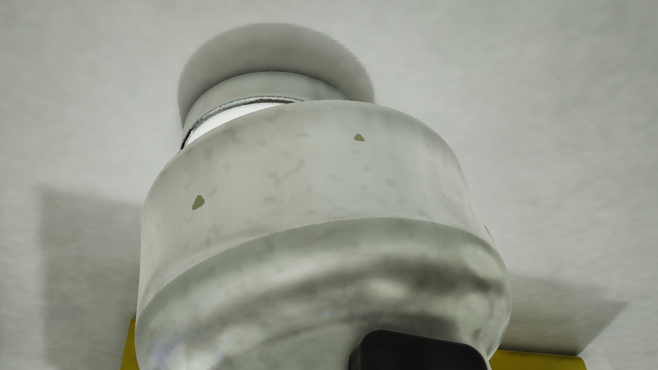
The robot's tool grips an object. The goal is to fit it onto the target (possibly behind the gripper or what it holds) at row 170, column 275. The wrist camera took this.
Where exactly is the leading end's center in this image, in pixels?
(304, 207)
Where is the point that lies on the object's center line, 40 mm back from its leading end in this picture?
(333, 359)
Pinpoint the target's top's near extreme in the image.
(277, 99)
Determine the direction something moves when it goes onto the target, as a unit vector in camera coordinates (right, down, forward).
[-0.01, -0.76, 0.65]
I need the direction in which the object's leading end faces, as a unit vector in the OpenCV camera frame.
[-0.17, -0.78, 0.61]
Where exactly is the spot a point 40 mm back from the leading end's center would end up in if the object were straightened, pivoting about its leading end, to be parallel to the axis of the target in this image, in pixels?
(301, 359)
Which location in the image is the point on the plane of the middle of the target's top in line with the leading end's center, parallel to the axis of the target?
(307, 97)
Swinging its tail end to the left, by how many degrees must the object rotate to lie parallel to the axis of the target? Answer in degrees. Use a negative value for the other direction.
10
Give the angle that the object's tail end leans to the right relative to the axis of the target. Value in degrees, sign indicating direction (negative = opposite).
10
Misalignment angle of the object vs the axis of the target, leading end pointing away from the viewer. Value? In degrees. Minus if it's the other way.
-1
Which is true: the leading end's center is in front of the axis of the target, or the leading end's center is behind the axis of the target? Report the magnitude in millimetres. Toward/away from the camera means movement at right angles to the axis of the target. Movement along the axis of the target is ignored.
in front, 33 mm
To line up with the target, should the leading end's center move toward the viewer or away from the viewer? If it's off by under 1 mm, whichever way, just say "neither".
away
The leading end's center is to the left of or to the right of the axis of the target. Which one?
right
